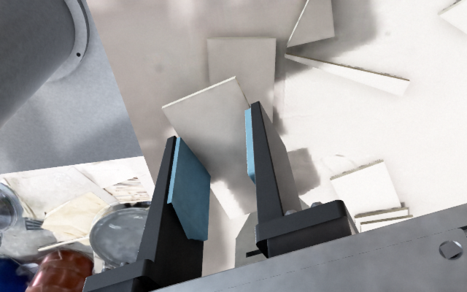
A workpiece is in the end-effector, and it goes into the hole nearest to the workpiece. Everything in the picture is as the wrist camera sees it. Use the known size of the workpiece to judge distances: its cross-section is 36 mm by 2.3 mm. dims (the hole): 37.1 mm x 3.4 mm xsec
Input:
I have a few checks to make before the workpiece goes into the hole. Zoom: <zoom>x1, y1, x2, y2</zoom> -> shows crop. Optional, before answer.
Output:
<zoom>110, 50, 340, 280</zoom>
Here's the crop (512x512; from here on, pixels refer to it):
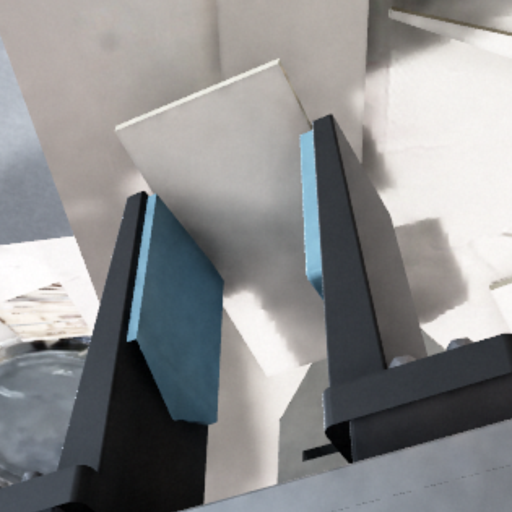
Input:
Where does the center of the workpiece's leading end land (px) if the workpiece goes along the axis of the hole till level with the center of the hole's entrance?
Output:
(375, 420)
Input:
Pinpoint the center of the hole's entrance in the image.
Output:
(372, 437)
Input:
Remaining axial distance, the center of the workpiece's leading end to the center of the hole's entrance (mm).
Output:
25 mm
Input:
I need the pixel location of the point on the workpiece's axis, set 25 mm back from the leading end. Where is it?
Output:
(293, 273)
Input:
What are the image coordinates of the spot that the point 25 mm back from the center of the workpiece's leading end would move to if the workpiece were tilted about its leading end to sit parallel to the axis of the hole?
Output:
(294, 274)
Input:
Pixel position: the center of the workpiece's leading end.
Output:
(337, 351)
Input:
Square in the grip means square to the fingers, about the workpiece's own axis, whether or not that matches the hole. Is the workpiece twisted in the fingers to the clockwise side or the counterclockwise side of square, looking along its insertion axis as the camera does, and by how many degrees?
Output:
the counterclockwise side, 2 degrees
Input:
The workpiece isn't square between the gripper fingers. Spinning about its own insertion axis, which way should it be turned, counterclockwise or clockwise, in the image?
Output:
clockwise
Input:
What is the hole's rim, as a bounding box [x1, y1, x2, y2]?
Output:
[302, 412, 446, 461]
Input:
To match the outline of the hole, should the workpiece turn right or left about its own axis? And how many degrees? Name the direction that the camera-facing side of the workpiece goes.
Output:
0 degrees
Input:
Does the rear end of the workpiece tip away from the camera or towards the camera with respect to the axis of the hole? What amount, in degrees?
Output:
2 degrees away
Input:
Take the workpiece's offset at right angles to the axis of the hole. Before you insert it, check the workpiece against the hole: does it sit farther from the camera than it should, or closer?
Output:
Farther
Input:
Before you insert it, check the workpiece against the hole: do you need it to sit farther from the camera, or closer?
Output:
Closer
